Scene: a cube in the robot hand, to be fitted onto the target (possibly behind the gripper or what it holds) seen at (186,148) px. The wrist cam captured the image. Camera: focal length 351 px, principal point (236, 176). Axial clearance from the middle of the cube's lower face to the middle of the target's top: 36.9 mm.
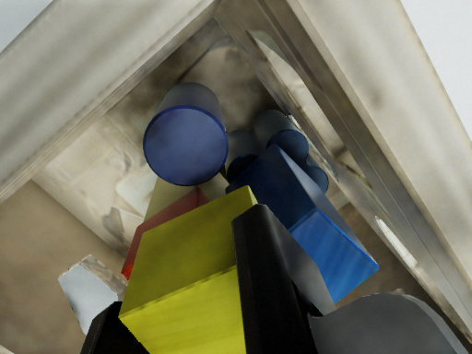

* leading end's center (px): (220, 251)
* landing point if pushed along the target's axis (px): (215, 191)
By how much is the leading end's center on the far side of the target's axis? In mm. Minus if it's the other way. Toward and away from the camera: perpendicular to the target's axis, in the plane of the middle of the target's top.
16
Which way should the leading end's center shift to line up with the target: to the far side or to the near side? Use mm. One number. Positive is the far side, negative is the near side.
-16
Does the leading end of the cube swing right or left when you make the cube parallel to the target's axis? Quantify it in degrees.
0°
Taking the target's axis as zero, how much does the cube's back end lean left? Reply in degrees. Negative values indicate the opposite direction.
0
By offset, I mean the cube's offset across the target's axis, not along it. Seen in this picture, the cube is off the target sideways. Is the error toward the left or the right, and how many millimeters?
Toward the right, 11 mm
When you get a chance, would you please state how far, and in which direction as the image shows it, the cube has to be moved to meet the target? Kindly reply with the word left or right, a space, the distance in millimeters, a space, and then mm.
left 11 mm
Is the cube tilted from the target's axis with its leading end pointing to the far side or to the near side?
near side
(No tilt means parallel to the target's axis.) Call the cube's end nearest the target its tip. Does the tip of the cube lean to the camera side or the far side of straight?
It leans to the camera side, by 3°.
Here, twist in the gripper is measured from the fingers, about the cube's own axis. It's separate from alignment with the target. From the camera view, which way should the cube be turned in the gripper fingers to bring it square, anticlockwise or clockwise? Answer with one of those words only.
anticlockwise
